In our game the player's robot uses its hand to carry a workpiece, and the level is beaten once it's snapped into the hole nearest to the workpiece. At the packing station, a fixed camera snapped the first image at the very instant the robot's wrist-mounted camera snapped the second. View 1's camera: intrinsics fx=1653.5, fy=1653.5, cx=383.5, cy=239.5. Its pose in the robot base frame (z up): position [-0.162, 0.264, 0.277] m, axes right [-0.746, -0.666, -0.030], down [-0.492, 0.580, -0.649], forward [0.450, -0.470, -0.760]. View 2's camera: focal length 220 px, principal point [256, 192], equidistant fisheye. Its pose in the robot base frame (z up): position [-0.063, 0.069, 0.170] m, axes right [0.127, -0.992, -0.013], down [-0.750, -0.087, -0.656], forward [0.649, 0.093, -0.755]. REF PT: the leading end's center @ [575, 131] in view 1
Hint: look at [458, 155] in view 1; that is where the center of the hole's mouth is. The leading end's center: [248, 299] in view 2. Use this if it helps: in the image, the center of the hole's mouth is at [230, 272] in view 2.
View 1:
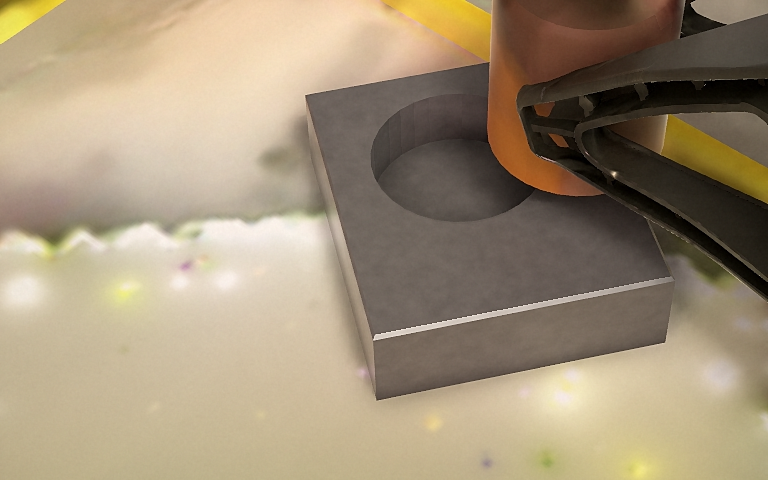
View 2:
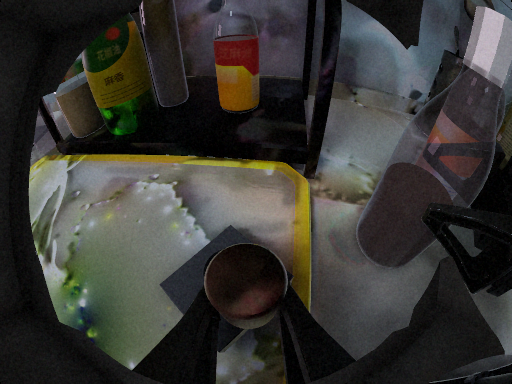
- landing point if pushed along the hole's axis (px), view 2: [248, 302]
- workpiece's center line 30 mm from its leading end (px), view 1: [586, 13]
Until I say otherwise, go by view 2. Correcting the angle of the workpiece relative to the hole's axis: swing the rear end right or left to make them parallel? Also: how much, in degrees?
left, 1°
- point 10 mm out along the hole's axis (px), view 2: [228, 266]
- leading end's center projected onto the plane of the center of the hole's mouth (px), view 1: [573, 157]
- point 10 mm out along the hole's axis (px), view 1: [458, 119]
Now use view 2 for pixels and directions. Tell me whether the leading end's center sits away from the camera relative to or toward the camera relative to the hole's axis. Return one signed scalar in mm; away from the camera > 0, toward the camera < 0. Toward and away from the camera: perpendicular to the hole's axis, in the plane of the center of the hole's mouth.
-22
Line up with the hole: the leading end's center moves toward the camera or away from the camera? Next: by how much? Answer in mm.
away, 22 mm
